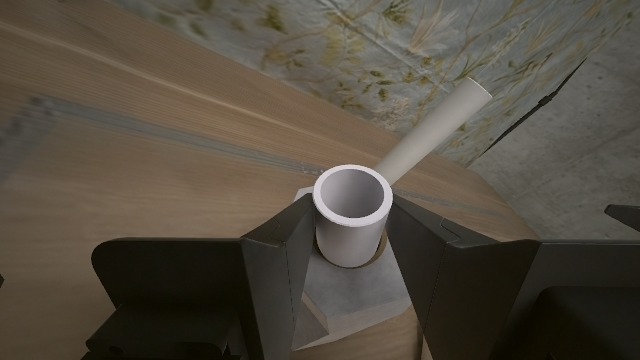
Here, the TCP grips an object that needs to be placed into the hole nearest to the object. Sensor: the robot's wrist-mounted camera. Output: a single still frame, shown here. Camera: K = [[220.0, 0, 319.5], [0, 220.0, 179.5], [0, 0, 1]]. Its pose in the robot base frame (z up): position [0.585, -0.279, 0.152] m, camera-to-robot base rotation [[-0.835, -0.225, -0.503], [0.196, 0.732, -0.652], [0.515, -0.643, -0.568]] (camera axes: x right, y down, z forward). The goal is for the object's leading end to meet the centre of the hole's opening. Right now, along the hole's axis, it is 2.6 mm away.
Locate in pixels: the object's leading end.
[347, 237]
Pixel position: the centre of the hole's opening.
[348, 230]
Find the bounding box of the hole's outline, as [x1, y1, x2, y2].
[315, 204, 382, 263]
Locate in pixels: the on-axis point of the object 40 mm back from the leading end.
[351, 192]
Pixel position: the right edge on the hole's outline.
[382, 234]
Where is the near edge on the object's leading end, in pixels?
[345, 267]
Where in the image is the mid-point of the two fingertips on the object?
[345, 202]
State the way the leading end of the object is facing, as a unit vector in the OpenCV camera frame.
[0.04, 0.67, 0.74]
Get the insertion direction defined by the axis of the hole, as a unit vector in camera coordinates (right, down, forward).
[0.06, 0.67, 0.74]
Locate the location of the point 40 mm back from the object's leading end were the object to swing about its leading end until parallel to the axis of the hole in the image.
[349, 192]
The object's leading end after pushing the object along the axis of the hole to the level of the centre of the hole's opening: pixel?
[346, 239]
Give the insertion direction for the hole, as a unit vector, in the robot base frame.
[-0.57, 0.02, -0.82]
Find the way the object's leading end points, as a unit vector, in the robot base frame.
[-0.56, 0.02, -0.83]
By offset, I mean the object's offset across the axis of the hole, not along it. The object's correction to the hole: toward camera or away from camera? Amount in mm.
Away from camera, 6 mm.
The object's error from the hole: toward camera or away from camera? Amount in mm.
Toward camera, 6 mm.
